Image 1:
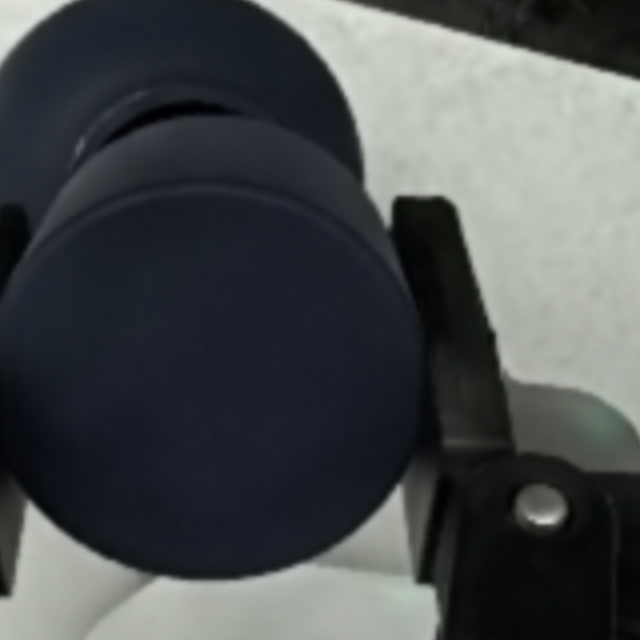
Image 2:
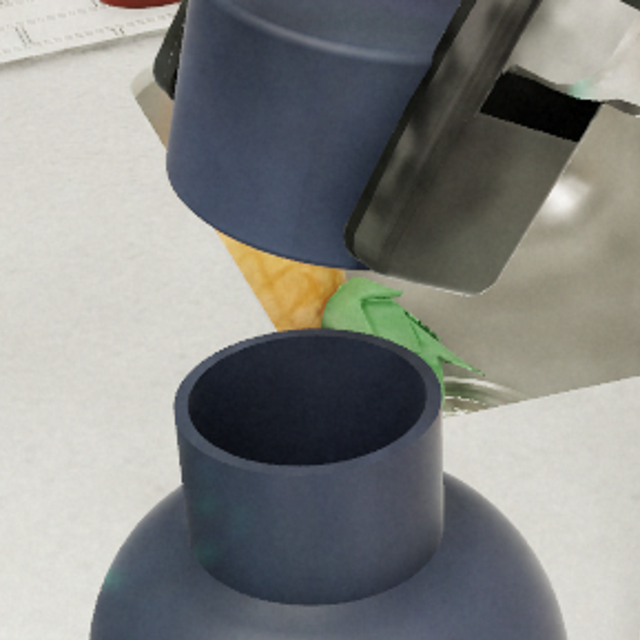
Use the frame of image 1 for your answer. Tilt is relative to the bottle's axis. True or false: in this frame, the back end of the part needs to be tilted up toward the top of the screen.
True
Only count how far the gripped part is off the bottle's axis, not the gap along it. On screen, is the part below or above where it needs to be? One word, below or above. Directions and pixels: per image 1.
below
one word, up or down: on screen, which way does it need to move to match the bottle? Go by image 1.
up
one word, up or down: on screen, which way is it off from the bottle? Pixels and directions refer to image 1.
down
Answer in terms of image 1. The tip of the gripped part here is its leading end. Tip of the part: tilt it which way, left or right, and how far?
8.3° to the left
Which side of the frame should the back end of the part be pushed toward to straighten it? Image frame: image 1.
Right
